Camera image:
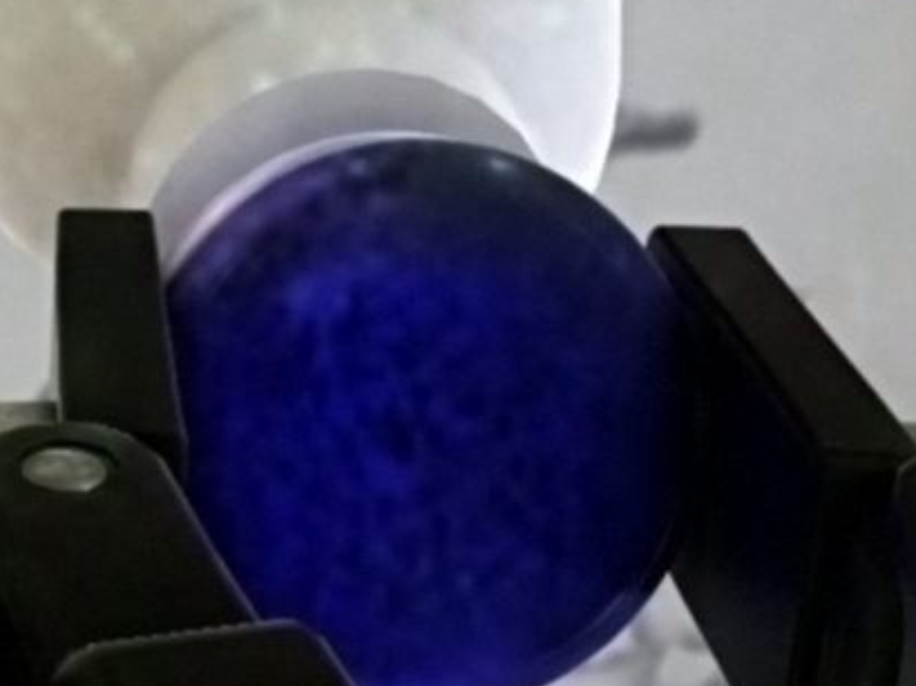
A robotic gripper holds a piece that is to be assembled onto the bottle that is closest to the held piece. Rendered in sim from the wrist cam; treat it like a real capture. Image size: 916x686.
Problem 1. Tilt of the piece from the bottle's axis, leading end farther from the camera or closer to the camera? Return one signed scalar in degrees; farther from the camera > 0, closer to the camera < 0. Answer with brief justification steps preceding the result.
If it were straight, the piece would be seen about 30° from end-on
It's seen about 13° from end-on
Its tail end leans 30 - 13 = 17° closer to the camera, so its leading end points farther from the camera
=> 17
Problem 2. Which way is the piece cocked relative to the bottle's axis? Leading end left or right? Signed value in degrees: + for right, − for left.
-7
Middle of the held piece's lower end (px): (386, 396)
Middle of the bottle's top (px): (350, 272)
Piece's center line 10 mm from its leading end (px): (413, 418)
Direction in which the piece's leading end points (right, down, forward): [-0.04, 0.02, 1.00]
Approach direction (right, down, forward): [-0.03, -0.31, 0.95]
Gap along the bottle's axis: 20.6 mm
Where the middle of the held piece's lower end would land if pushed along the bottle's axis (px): (347, 279)
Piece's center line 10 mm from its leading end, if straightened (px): (409, 463)
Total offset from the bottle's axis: 0.7 mm
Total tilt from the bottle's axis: 19 degrees
